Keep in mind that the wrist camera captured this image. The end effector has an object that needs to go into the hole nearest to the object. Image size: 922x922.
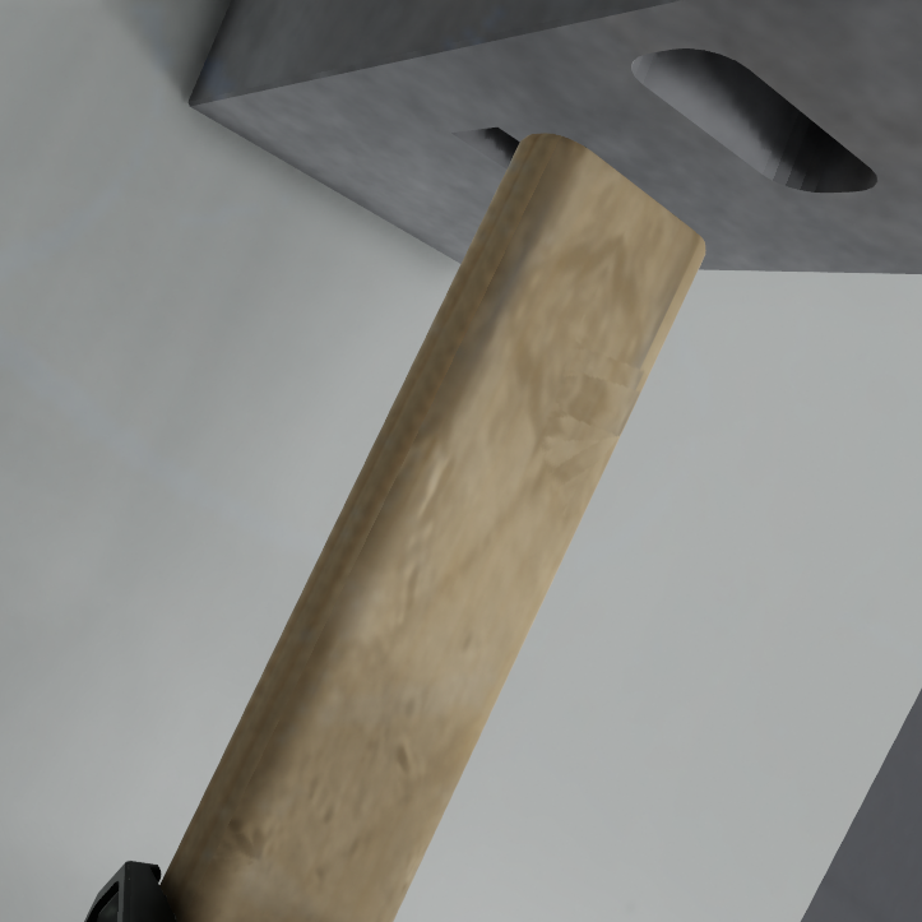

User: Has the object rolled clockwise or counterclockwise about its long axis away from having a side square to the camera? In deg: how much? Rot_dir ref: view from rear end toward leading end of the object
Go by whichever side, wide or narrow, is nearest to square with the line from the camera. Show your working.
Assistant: Across its leading end, its midline runs from (538, 128) to (693, 247)
Square to the camera, that would run from (516, 141) to (721, 239)
So it's rolled about 33° clockwise
Answer: 33 deg clockwise

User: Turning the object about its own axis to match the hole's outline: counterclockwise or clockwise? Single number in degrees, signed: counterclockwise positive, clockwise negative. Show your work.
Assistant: Across its leading end, its midline runs from (538, 128) to (693, 247)
Matched to the hole, that would run from (539, 128) to (692, 247)
So it's rolled about 1° counterclockwise
Answer: -1

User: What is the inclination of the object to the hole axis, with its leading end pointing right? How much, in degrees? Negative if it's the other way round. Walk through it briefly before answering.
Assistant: Leading end at (619, 190)
50 mm back along its center line: (418, 612)
If it were straight, that would be at (448, 625)
The difference has a component of 32.5 px left
At about 9.57 px/mm, that's 32.5 / 9.57 = 3.4 mm
Its rear end leans asin(3.4 / 50) = 4° that way, so its leading end points right
Answer: 4

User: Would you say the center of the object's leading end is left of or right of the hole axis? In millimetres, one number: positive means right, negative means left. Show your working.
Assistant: Leading end at (619, 190), hole at (755, 126)
Gap along the axis ≈ 10.5 mm
Pushed straight in, it lands at (653, 102)
Its miss has a component of 103.7 px left
Scale that way ≈ 9.38 px/mm
Offset = 103.7 / 9.38 = 11.1 mm
Answer: -11.1

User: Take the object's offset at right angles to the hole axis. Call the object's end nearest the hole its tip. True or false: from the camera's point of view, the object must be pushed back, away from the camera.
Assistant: False

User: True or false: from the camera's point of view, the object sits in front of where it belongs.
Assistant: False
